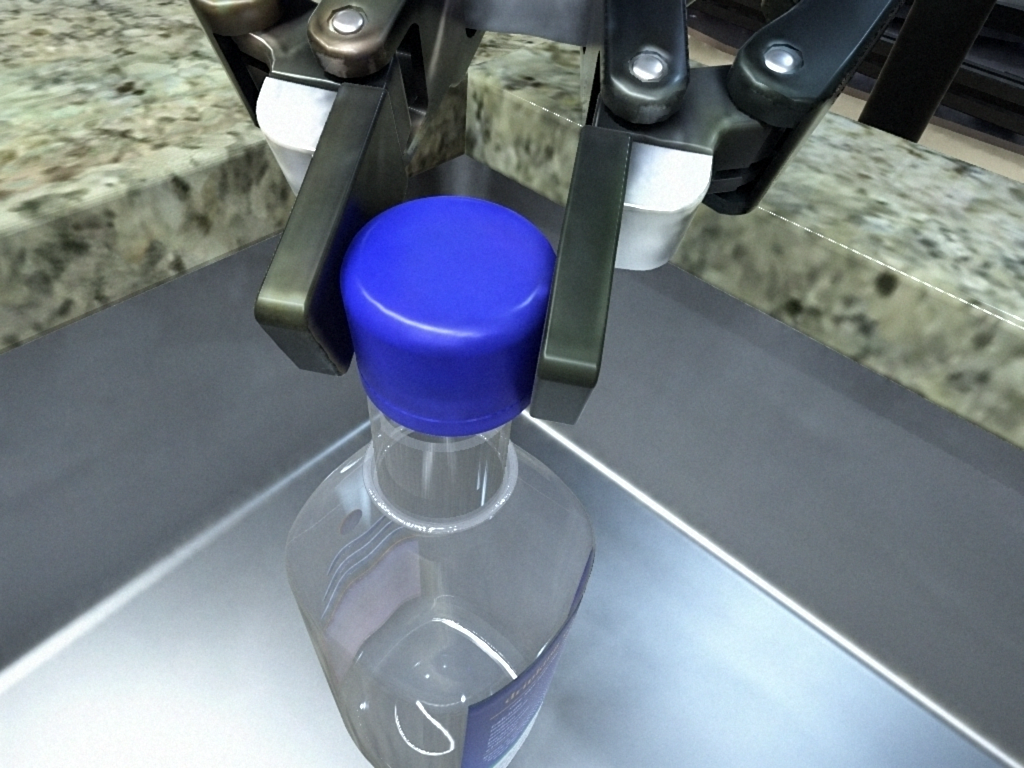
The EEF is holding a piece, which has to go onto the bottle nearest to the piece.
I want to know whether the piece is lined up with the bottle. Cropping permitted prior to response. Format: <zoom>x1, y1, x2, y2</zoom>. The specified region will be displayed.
<zoom>280, 210, 610, 540</zoom>
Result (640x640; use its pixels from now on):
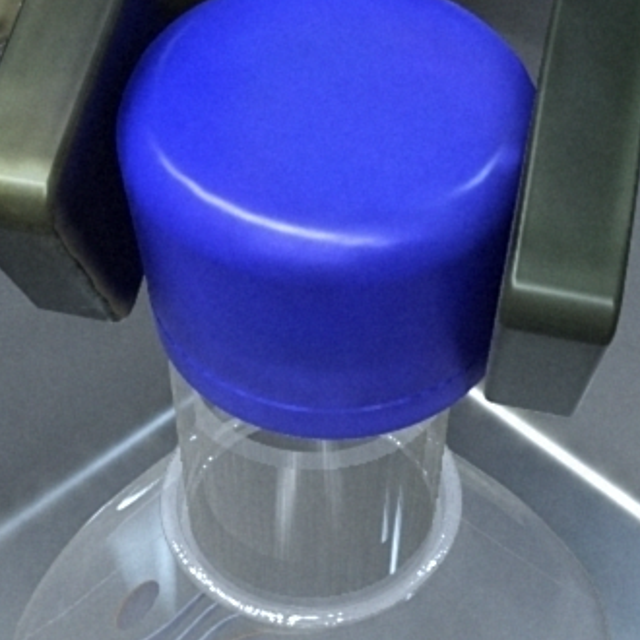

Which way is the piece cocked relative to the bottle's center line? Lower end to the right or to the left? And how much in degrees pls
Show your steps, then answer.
Lower end at [335, 290]
20 mm back along its center line: [333, 109]
If it were straight, that would be at [343, 92]
The difference has a component of 9.1 px to the left
At about 14.2 px/mm, that's 9.1 / 14.2 = 0.6 mm
Its back end leans asin(0.6 / 20) = 2° that way, so its lower end points to the right
So: Right, 2 degrees

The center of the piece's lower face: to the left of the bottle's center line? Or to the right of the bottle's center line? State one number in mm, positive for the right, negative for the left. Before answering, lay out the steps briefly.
Lower end at [335, 290], bottle at [314, 355]
Gap along the axis ≈ 8.9 mm
Pushed straight on, it lands at [333, 360]
Its miss has a component of 19.1 px to the right
Scale that way ≈ 11.29 px/mm
Offset = 19.1 / 11.29 = 1.7 mm
So: 1.7

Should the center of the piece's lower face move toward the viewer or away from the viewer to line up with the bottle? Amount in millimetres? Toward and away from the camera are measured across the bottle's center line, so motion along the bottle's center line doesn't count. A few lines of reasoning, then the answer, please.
Lower end at [335, 290], bottle at [314, 355]
Gap along the axis ≈ 8.9 mm
Pushed straight on, it lands at [333, 360]
Its miss has a component of 4.4 px toward the viewer
Scale that way ≈ 8.39 px/mm
Offset = 4.4 / 8.39 = 0.5 mm
So: Away, 0.5 mm

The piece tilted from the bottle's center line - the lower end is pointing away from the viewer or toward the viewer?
Away

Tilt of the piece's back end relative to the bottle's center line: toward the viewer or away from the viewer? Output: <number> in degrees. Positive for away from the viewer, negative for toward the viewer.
-6
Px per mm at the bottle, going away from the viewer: 8.4
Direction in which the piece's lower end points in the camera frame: [-0.07, 0.60, 0.80]
